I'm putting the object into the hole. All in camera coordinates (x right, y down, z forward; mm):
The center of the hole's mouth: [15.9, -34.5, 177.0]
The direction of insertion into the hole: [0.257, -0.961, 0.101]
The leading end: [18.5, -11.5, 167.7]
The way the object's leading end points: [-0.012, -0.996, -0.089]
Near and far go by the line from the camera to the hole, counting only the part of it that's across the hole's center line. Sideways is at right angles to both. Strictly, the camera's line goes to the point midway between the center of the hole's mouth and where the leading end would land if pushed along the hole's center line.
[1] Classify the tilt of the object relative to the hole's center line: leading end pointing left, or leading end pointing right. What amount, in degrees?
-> 15° left
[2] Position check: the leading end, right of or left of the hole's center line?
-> right
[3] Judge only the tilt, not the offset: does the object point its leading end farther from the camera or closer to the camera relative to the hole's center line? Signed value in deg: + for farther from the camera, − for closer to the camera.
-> -12
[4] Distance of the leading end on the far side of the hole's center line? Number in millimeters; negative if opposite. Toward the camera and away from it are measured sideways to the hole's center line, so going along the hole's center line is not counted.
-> -6.5
